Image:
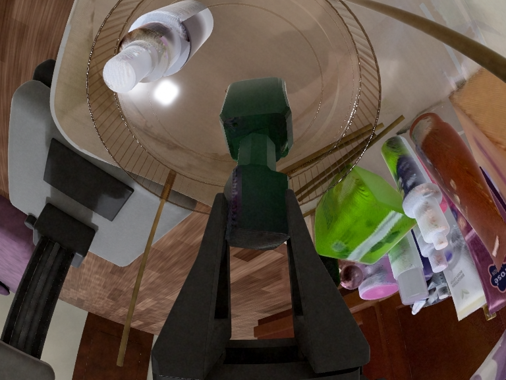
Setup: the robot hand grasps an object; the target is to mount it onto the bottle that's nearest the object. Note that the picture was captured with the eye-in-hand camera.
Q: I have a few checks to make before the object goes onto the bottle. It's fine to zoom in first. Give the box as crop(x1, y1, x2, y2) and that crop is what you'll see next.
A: crop(210, 160, 340, 290)
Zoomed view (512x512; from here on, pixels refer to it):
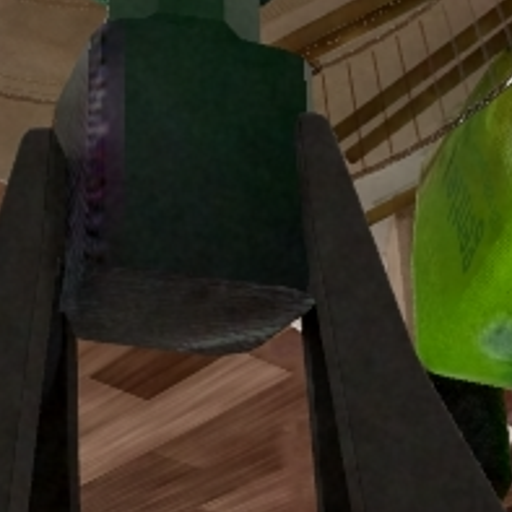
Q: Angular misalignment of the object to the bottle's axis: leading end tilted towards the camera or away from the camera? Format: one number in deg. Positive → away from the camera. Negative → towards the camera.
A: -12
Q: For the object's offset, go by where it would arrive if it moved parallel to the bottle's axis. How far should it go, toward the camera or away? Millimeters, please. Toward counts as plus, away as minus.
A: -2.9 mm
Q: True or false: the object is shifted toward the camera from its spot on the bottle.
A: True
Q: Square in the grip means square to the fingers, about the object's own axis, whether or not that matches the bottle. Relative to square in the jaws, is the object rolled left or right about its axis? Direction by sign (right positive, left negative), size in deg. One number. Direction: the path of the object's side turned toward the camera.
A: 23
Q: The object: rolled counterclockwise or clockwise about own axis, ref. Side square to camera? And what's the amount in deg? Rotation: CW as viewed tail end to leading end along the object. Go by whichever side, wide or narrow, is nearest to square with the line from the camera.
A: 20° clockwise
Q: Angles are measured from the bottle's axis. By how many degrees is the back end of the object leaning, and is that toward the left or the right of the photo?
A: 2°, toward the right.
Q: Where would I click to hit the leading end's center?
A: (179, 93)
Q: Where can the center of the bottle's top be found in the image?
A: (178, 74)
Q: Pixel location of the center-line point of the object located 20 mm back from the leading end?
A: (179, 226)
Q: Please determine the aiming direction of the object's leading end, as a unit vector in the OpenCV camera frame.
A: [0.01, -0.85, 0.52]
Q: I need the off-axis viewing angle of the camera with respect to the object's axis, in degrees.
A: 57
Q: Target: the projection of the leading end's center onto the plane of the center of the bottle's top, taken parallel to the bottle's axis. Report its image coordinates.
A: (180, 60)
